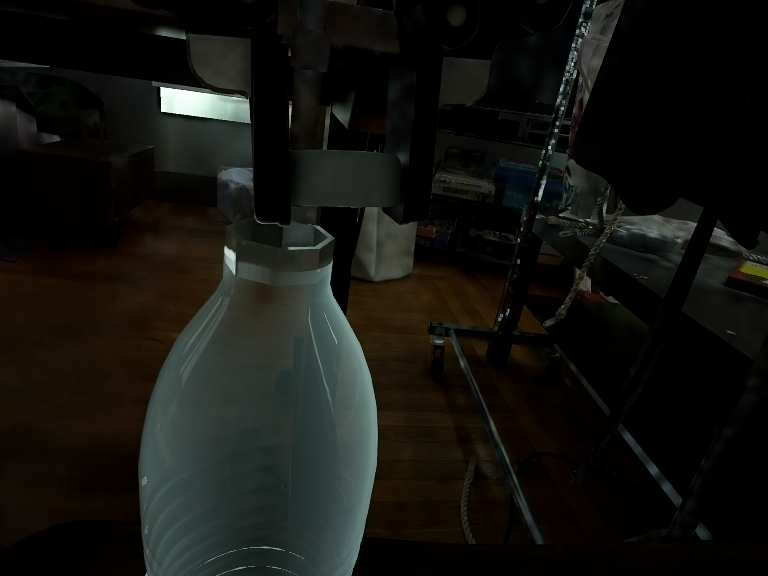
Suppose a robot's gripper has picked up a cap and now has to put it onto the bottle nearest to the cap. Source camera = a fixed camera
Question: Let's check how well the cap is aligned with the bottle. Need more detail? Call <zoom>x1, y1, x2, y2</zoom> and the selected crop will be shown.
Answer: <zoom>160, 90, 550, 480</zoom>
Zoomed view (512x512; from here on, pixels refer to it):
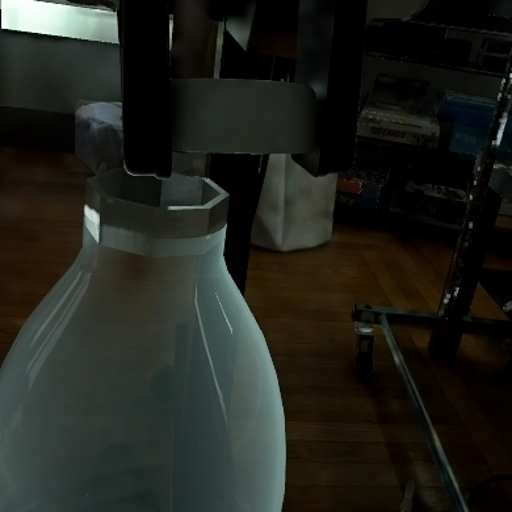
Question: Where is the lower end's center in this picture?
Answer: (235, 150)
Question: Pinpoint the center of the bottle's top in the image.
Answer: (159, 186)
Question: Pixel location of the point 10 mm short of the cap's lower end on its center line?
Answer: (236, 95)
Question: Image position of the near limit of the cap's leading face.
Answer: (238, 153)
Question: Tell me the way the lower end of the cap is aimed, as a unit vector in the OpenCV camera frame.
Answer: [-0.03, 0.98, 0.20]
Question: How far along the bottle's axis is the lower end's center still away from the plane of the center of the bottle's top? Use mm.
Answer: 6.1 mm
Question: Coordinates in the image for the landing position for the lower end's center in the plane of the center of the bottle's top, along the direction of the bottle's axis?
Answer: (232, 181)
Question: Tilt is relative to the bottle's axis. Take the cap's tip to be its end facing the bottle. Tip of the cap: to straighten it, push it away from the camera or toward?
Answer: Away
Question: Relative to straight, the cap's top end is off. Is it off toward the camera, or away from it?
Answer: away
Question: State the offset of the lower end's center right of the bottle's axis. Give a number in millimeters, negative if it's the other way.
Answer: +13.0
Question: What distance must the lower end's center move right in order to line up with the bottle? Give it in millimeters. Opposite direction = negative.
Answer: -13.0
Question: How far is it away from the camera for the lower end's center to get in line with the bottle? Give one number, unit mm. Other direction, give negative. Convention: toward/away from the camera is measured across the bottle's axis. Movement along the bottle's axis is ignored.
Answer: -8.1
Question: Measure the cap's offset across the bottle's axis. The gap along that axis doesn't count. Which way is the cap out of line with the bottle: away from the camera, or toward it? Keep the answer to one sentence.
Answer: It is out of line away from the camera.
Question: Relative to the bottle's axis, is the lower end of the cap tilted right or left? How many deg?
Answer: right, 5°
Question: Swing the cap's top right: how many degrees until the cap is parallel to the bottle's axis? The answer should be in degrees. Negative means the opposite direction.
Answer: +5
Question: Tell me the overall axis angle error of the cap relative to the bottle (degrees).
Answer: 13°
